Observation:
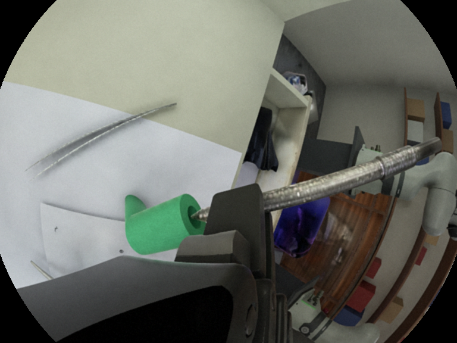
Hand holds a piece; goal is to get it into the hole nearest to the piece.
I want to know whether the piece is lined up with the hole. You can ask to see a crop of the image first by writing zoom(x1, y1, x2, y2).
zoom(150, 170, 250, 270)
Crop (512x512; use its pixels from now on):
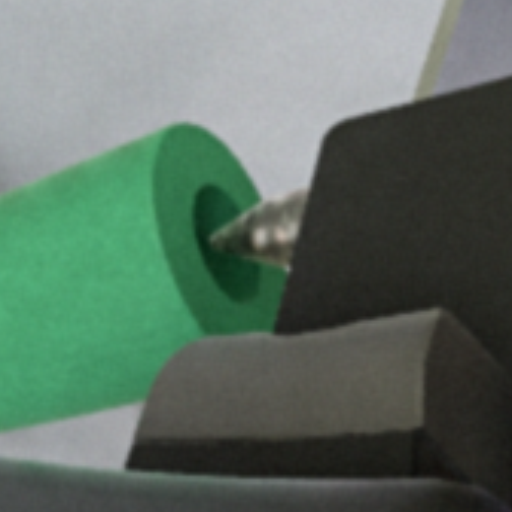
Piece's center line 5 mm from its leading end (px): (253, 236)

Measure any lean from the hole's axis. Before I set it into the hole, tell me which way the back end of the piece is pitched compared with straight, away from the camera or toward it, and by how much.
Toward the camera by 7°

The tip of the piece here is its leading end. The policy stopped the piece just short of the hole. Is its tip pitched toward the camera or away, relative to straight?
Its tip is pitched away from the camera.
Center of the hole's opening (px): (228, 243)
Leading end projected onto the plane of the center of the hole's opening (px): (191, 250)

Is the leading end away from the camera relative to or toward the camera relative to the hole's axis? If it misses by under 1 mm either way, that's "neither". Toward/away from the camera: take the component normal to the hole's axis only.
Toward

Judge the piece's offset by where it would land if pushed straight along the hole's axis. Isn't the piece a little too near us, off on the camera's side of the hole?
Yes
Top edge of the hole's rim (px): (206, 184)
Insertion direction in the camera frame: [-0.91, 0.38, 0.16]
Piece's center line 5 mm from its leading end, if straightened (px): (254, 228)
